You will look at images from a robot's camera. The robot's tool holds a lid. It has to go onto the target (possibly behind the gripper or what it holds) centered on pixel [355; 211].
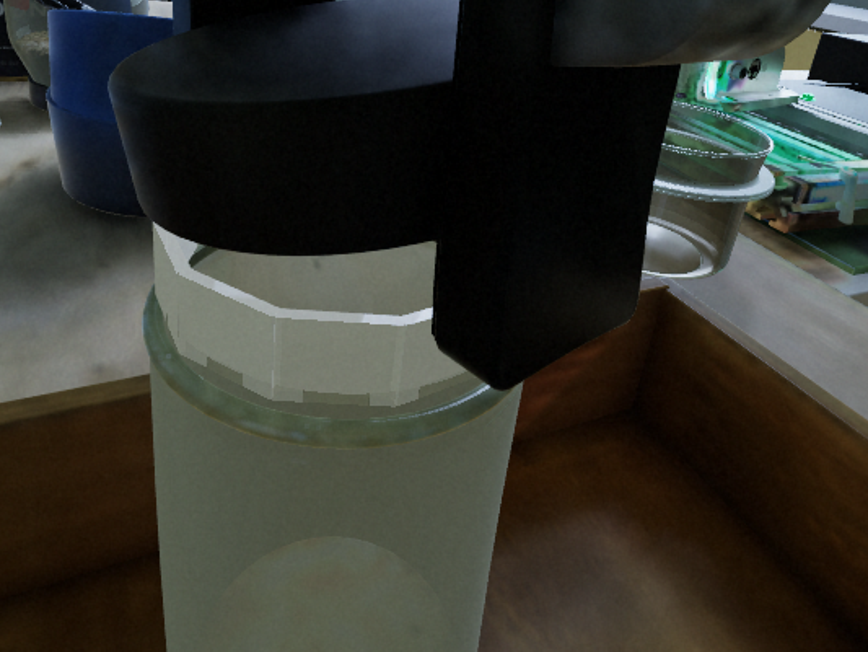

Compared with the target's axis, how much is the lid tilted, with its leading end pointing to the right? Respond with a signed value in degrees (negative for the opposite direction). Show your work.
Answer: Leading end at [369, 142]
10 mm back along its center line: [358, 59]
If it were straight, that would be at [377, 58]
The difference has a component of 18.4 px to the left
At about 9.03 px/mm, that's 18.4 / 9.03 = 2.0 mm
Its top leans asin(2.0 / 10) = 12° that way, so its leading end points to the right
So: 12

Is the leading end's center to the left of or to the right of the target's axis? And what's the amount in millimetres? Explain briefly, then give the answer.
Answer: Leading end at [369, 142], target at [355, 211]
Gap along the axis ≈ 8.9 mm
Pushed straight on, it lands at [363, 211]
Its miss has a component of 7.7 px to the right
Scale that way ≈ 8.27 px/mm
Offset = 7.7 / 8.27 = 0.9 mm
So: right, 0.9 mm

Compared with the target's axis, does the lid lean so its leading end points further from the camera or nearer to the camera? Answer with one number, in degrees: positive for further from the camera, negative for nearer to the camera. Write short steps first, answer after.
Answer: If it were straight, the lid would be seen about 70° from end-on
It's seen about 68° from end-on
Its top leans 70 - 68 = 2° nearer to the camera, so its leading end points further from the camera
So: 2

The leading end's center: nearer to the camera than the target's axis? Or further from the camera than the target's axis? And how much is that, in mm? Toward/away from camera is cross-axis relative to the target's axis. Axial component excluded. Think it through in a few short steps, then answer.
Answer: Leading end at [369, 142], target at [355, 211]
Gap along the axis ≈ 8.9 mm
Pushed straight on, it lands at [363, 211]
Its miss has a component of 1.1 px further from the camera
Scale that way ≈ 3.67 px/mm
Offset = 1.1 / 3.67 = 0.3 mm
So: further, 0.3 mm

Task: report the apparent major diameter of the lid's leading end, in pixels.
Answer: 456 px

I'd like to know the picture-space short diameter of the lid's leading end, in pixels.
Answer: 178 px

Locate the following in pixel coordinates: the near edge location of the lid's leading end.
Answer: [363, 262]
